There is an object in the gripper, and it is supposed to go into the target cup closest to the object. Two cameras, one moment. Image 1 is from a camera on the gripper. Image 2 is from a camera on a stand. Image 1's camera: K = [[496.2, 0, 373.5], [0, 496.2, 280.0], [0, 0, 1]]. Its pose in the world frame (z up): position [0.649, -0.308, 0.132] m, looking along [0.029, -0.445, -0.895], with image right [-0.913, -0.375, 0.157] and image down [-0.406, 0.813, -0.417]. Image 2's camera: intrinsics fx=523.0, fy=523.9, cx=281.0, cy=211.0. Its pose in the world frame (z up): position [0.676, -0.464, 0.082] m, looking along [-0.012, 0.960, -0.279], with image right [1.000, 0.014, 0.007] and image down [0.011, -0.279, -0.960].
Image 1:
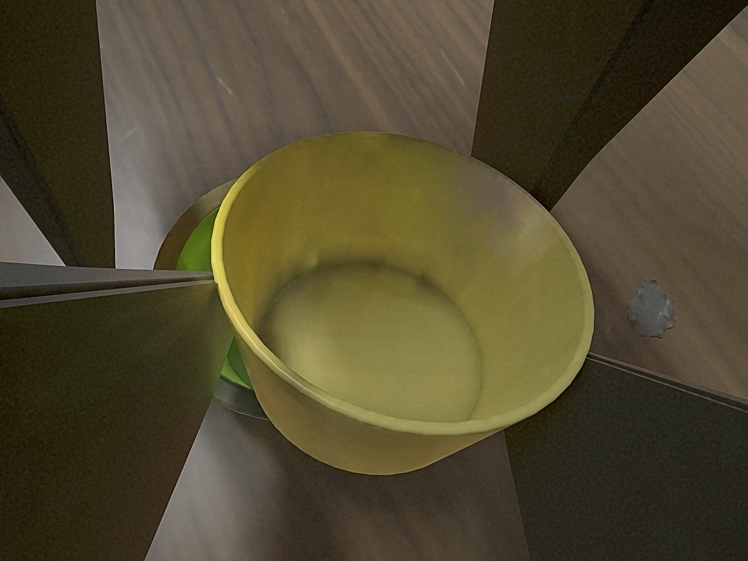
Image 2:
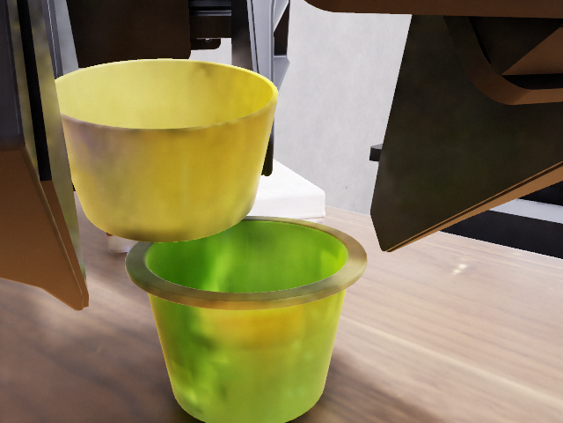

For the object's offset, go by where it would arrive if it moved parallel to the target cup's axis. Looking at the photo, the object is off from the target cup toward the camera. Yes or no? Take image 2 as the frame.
No
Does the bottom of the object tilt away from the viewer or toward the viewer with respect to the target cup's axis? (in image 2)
away
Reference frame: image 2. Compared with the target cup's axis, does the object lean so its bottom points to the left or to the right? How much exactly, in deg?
0 deg
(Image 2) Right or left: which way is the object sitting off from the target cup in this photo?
left
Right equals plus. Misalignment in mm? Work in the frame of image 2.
-18.1 mm
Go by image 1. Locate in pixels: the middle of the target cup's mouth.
[295, 280]
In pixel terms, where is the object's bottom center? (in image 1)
[371, 353]
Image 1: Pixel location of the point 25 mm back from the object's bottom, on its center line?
[407, 261]
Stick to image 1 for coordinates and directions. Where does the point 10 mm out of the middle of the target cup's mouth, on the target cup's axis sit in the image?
[296, 257]
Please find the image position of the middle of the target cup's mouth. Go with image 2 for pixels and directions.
[247, 249]
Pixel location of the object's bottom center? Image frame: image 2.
[171, 196]
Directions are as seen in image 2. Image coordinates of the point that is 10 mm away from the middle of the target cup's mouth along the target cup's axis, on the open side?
[247, 208]
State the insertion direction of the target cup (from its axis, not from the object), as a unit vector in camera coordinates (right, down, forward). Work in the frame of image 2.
[-0.01, 0.96, 0.28]
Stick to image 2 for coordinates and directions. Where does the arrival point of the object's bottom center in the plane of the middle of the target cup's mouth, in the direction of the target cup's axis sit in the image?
[173, 233]
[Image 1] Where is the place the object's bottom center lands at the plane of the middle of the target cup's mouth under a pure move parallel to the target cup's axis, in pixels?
[363, 367]
